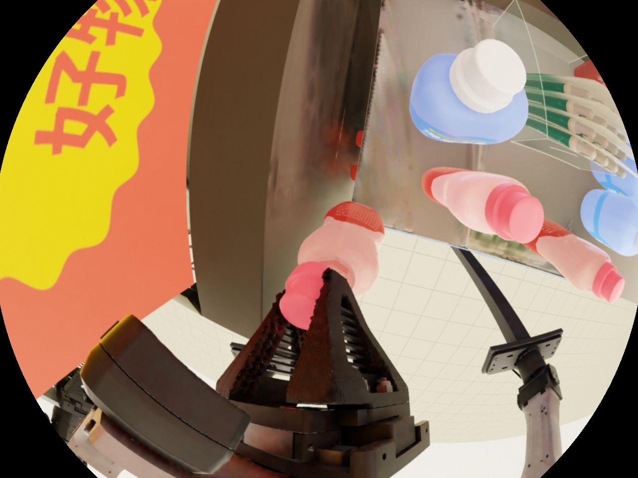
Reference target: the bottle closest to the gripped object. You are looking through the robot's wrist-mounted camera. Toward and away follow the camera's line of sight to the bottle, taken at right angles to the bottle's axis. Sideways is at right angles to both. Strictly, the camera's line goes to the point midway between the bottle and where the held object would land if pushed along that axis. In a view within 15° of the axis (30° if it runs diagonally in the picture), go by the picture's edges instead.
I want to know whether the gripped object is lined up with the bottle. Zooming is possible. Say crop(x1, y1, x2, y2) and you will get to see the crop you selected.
crop(270, 230, 390, 350)
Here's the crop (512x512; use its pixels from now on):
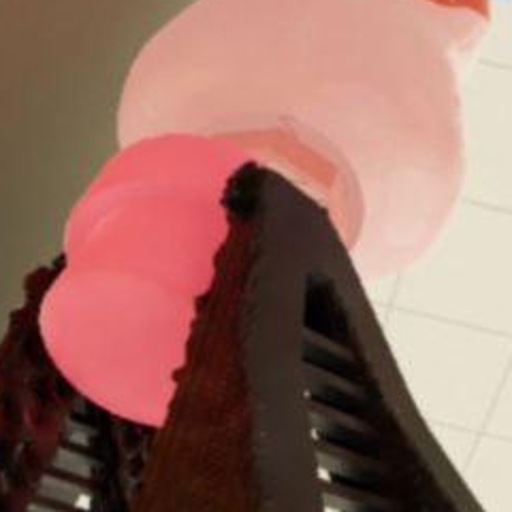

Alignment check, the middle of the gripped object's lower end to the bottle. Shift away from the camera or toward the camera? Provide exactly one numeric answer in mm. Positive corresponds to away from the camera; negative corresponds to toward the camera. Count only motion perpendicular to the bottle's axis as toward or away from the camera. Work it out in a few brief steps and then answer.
Leading end at (201, 239), bottle at (251, 227)
Gap along the axis ≈ 14.5 mm
Pushed straight on, it lands at (226, 193)
Its miss has a component of 18.9 px toward the camera
Scale that way ≈ 5.09 px/mm
Offset = 18.9 / 5.09 = 3.7 mm
Answer: 3.7

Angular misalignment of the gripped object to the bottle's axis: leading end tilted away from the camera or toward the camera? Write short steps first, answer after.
Leading end at (201, 239)
20 mm back along its center line: (153, 323)
If it were straight, that would be at (158, 315)
The difference has a component of 10.3 px away from the camera
At about 5.55 px/mm, that's 10.3 / 5.55 = 1.9 mm
Its back end leans asin(1.9 / 20) = 5° that way, so its leading end points toward the camera
Answer: toward

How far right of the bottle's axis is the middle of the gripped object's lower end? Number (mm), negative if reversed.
-6.2

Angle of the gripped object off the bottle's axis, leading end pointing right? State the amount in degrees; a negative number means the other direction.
1

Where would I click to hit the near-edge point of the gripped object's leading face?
(244, 150)

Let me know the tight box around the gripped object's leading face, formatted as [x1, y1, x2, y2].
[90, 134, 320, 330]

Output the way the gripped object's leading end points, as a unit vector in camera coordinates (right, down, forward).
[0.32, -0.40, 0.86]

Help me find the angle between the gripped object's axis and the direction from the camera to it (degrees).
41°

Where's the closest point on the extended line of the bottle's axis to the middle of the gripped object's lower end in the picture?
(229, 275)

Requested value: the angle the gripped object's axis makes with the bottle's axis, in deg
5°
